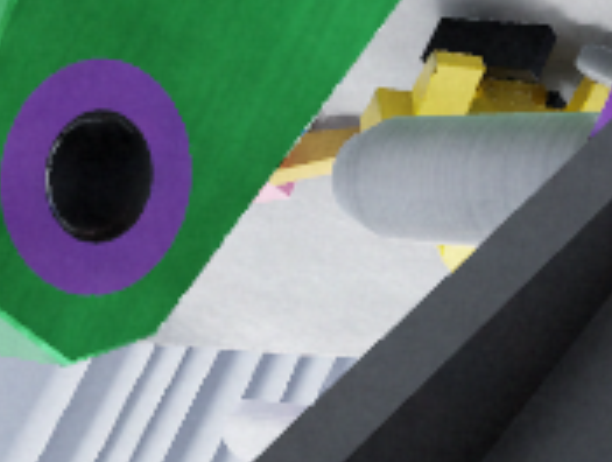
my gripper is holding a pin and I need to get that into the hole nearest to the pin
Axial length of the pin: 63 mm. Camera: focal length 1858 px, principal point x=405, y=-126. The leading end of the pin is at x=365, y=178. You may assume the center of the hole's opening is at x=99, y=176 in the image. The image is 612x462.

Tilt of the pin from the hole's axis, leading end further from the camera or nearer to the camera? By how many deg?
8° further
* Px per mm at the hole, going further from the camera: 10.7
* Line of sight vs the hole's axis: 36°
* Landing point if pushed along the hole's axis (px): x=105, y=172
